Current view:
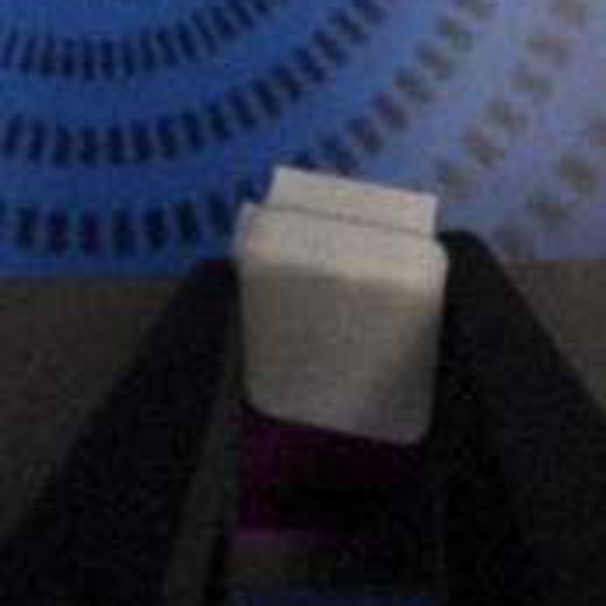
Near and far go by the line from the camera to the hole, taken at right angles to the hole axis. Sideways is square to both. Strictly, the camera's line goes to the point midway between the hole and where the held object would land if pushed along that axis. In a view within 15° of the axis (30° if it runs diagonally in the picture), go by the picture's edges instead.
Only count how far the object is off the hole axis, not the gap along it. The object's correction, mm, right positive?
-6.2 mm

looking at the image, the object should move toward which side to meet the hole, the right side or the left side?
the left side

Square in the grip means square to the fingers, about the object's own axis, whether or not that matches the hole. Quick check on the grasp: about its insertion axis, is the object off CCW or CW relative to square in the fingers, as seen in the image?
CW

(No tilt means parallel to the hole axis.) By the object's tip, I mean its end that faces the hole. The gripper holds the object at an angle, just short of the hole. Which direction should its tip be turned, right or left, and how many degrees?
Right, 11 degrees

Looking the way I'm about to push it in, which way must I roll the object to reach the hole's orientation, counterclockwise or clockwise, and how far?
Counterclockwise, 8°.

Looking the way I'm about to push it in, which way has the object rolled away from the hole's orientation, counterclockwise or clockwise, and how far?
Clockwise, 8°.

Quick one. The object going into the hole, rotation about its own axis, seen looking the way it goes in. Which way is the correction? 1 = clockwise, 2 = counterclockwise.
2
